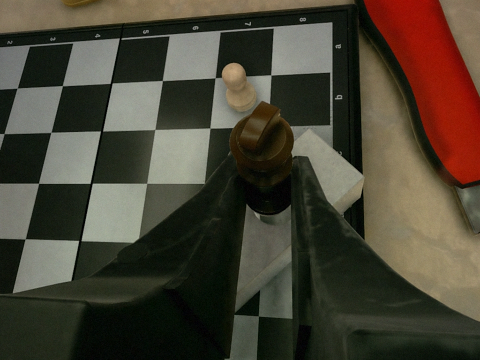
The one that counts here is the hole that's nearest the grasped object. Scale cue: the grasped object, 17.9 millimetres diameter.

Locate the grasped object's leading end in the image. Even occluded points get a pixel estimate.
(269, 193)

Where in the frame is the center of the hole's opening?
(275, 202)

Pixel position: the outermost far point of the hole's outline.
(267, 182)

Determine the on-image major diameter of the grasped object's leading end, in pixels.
49

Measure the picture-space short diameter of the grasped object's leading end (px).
46

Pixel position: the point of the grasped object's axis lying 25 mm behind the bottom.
(265, 167)

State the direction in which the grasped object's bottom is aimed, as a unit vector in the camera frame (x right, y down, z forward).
[0.11, 0.35, 0.93]

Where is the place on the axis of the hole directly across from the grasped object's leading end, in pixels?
(266, 180)

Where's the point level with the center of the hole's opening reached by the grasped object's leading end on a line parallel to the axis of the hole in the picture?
(277, 214)

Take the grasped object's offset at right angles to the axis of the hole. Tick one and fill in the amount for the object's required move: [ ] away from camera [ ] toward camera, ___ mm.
Away from camera, 5 mm

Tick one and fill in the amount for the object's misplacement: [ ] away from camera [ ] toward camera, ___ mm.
Toward camera, 5 mm
